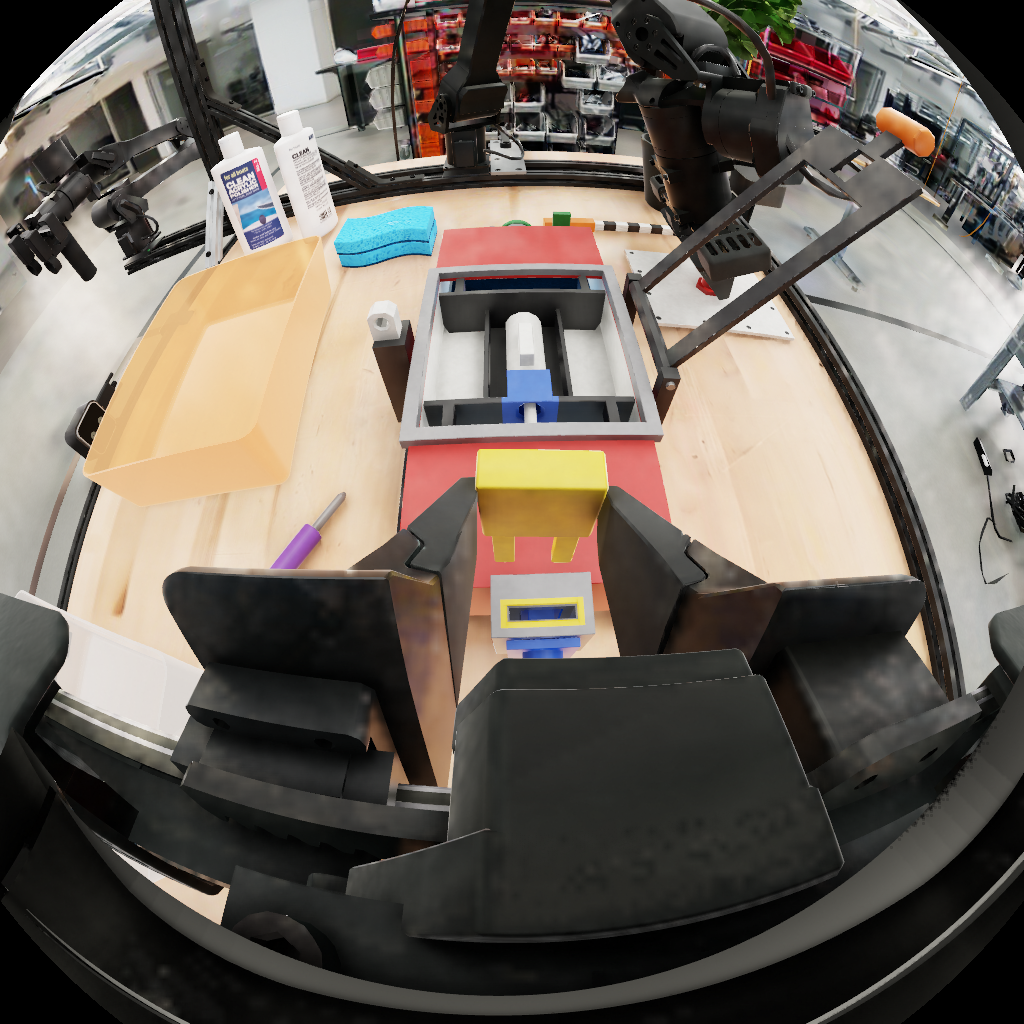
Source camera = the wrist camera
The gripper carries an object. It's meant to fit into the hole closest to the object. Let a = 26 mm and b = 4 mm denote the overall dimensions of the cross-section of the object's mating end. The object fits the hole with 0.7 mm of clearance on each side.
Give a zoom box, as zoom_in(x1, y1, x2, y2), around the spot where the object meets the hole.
zoom_in(350, 400, 620, 670)
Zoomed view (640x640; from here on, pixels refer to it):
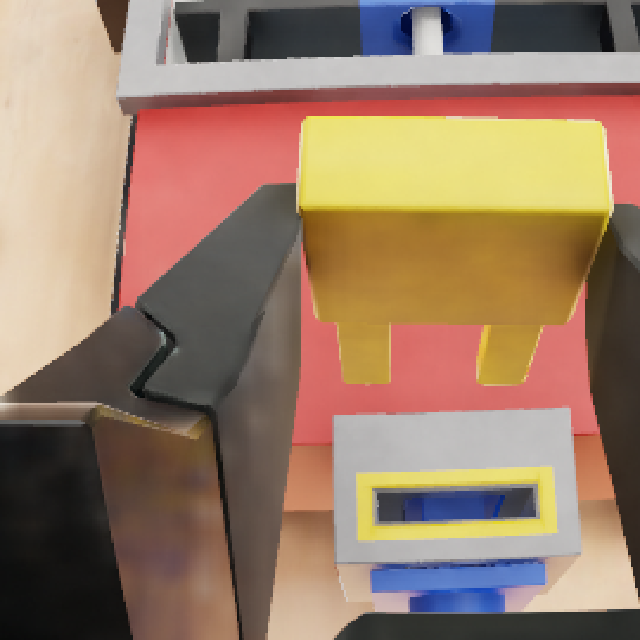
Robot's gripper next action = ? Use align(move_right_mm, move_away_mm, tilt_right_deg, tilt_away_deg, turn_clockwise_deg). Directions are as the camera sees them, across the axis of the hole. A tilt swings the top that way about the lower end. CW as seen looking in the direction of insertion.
align(6.5, -10.6, 0, 0, -2)
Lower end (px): (432, 380)
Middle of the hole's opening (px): (456, 503)
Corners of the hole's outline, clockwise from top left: (373, 487), (538, 481), (541, 518), (373, 525)
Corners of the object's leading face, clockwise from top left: (349, 371), (515, 372), (515, 388), (349, 387)
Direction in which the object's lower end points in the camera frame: [0.01, 0.44, 0.90]
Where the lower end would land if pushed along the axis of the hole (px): (427, 439)
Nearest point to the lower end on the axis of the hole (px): (467, 455)
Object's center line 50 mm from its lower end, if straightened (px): (446, 213)
